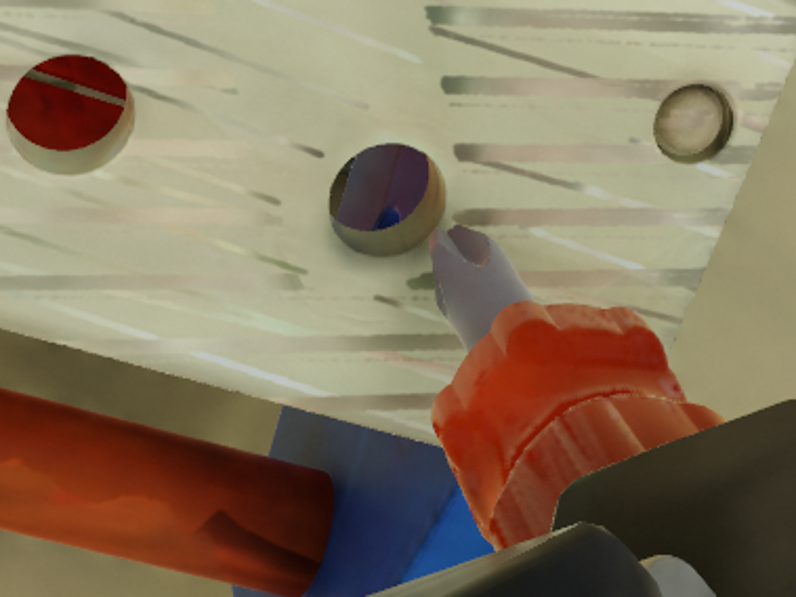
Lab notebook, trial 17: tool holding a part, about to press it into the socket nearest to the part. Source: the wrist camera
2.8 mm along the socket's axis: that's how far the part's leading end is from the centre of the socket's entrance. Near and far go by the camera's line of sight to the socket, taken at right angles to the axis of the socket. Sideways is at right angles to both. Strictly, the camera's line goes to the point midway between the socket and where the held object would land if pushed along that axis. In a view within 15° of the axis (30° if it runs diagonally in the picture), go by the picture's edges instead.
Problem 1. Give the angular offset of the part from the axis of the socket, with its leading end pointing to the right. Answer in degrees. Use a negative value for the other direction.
0

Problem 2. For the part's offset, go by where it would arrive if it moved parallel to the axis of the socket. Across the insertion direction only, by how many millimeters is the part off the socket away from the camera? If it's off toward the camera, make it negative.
+7.8 mm

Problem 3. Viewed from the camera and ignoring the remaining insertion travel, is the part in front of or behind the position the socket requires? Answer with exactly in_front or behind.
behind

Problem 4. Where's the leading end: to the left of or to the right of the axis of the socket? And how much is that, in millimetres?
3.6 mm right

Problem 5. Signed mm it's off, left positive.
-3.6 mm

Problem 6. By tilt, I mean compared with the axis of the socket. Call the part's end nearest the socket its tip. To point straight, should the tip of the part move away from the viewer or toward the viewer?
toward

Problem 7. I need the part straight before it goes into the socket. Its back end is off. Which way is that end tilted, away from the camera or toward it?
Toward the camera.

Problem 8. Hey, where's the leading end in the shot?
[447, 242]

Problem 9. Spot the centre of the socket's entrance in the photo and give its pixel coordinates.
[387, 201]

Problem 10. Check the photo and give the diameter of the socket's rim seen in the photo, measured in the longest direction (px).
119

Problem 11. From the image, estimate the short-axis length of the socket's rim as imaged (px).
108

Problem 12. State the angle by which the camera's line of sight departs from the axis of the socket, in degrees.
24

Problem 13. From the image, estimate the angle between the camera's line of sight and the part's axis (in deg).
21

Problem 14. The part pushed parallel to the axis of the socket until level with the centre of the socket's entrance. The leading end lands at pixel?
[442, 234]

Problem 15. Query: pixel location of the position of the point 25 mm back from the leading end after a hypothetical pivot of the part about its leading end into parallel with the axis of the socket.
[499, 324]
